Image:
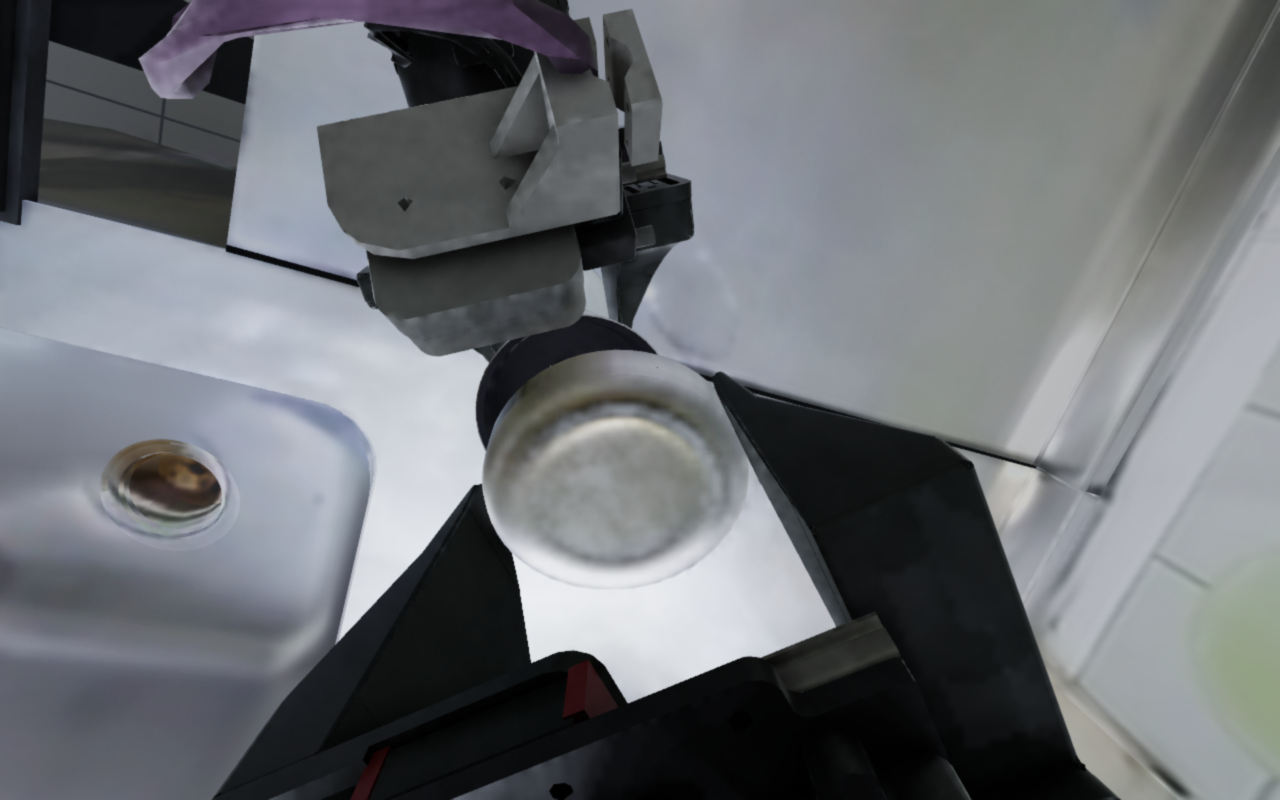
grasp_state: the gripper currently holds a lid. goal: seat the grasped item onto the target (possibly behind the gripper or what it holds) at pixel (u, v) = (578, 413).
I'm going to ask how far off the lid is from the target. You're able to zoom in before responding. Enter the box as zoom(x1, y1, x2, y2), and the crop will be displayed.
zoom(410, 260, 820, 670)
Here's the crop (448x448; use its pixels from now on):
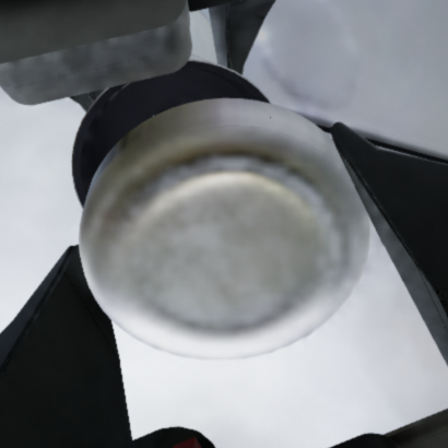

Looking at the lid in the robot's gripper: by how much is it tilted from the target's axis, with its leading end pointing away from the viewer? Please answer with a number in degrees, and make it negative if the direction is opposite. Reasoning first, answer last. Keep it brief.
Leading end at (225, 225)
10 mm back along its center line: (227, 250)
If it were straight, that would be at (231, 243)
The difference has a component of 5.9 px away from the viewer
At about 4.06 px/mm, that's 5.9 / 4.06 = 1.5 mm
Its rear end leans asin(1.5 / 10) = 9° that way, so its leading end points toward the viewer
So: -9

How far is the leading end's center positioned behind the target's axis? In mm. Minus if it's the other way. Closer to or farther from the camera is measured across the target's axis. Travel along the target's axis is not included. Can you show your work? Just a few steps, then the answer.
Leading end at (225, 225), target at (183, 167)
Gap along the axis ≈ 37.7 mm
Pushed straight on, it lands at (208, 171)
Its miss has a component of 9.6 px away from the viewer
Scale that way ≈ 3.29 px/mm
Offset = 9.6 / 3.29 = 2.9 mm
So: 2.9

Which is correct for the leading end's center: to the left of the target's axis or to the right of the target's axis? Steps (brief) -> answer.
Leading end at (225, 225), target at (183, 167)
Gap along the axis ≈ 37.7 mm
Pushed straight on, it lands at (208, 171)
Its miss has a component of 22.6 px to the right
Scale that way ≈ 3.52 px/mm
Offset = 22.6 / 3.52 = 6.4 mm
So: right

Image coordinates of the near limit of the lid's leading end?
(191, 102)

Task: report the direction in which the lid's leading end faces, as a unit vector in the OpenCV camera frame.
[-0.09, -0.47, 0.88]
